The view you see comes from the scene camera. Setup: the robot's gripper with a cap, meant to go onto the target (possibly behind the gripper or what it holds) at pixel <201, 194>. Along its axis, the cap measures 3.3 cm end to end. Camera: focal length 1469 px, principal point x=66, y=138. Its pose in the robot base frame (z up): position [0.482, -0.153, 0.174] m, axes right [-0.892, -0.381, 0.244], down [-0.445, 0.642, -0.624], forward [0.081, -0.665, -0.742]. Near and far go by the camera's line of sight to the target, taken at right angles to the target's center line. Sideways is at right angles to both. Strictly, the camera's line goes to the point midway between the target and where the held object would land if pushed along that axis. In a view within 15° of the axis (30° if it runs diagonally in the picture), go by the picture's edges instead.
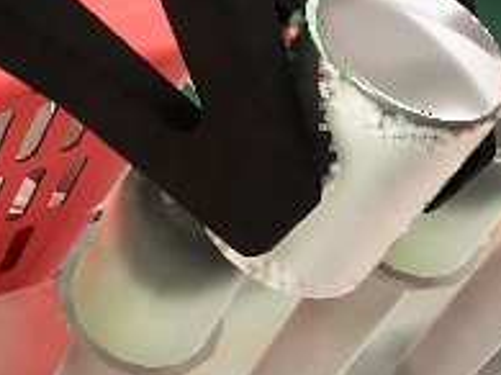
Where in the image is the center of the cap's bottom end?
x=285, y=214
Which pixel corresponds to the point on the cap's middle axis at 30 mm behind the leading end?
x=403, y=52
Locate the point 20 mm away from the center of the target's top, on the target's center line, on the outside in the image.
x=254, y=93
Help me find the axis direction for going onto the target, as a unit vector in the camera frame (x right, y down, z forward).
[-0.24, 0.62, 0.74]
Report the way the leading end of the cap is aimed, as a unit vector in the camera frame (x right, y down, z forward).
[-0.34, 0.64, 0.69]
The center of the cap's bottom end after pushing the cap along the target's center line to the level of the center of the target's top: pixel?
x=274, y=232
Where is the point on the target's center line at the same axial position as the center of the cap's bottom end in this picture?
x=211, y=175
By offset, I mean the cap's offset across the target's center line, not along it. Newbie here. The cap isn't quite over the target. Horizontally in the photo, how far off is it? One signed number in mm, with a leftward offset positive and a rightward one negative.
-10.5 mm
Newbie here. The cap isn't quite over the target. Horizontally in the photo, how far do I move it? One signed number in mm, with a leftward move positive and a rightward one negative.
+10.5 mm
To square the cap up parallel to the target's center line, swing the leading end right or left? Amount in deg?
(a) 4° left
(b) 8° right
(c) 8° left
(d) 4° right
d
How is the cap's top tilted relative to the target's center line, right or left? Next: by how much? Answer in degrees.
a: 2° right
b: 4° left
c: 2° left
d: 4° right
d
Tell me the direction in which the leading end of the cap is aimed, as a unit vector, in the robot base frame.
[0.07, 0.08, -0.99]
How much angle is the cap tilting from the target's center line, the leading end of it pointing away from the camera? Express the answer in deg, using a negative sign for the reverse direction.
-5
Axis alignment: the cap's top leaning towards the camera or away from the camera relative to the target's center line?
away
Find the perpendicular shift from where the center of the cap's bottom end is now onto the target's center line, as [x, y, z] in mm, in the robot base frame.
[10.5, -0.3, 0.0]
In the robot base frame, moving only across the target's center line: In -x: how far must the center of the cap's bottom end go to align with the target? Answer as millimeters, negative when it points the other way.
-10.5
